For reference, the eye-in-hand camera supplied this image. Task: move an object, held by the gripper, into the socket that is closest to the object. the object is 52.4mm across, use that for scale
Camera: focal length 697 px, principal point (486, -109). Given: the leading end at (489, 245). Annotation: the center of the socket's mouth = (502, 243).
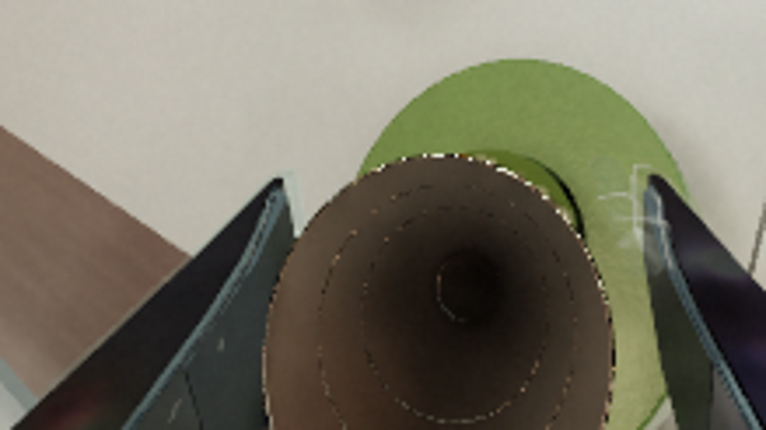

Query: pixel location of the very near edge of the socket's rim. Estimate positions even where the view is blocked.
(584, 270)
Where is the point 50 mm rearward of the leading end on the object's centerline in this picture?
(477, 267)
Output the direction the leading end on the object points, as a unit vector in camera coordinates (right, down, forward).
[0.06, 0.37, 0.93]
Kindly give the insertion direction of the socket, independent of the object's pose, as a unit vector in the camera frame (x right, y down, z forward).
[0.35, 0.51, 0.79]
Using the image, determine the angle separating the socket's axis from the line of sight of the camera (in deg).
20°
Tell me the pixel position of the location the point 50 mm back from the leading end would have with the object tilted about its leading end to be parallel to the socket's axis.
(415, 221)
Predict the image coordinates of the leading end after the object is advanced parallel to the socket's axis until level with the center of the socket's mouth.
(509, 251)
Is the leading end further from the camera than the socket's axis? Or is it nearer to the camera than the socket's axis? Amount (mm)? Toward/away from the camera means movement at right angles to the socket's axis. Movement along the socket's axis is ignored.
nearer, 3.1 mm
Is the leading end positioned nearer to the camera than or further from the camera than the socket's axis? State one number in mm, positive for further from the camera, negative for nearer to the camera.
-3.1
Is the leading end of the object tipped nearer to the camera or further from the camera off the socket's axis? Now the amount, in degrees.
further, 19°
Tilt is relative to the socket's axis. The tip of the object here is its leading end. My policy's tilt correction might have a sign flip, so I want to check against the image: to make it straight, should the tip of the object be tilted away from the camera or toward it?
The tip should be tilted toward the camera.
